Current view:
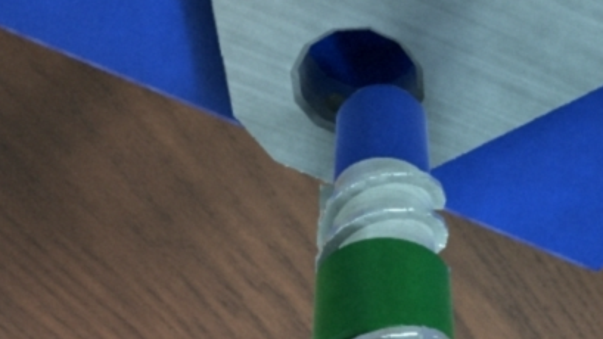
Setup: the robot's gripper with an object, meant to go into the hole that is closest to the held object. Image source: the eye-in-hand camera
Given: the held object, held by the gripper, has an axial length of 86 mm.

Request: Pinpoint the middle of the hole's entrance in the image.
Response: [357, 85]
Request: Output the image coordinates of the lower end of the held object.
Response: [381, 111]
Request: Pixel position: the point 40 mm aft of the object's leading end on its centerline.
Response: [383, 287]
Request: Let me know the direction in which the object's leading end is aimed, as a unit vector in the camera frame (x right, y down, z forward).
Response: [-0.05, -0.70, 0.72]
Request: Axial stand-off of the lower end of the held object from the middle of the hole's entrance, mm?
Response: 2.8 mm
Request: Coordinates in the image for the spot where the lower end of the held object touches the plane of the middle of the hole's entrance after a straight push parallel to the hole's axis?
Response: [382, 102]
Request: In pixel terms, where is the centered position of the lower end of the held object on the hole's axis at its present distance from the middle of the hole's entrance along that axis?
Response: [356, 94]
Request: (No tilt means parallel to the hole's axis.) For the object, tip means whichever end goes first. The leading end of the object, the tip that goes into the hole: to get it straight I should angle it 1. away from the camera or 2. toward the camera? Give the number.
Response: 1
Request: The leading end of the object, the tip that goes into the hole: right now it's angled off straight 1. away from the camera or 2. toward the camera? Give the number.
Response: 2
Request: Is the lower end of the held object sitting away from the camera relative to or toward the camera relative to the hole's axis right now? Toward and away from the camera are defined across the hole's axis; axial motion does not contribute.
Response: away
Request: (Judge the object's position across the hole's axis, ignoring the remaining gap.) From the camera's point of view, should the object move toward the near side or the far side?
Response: Toward the near side.
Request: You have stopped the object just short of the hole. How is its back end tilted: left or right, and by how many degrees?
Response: Right, 3.8°
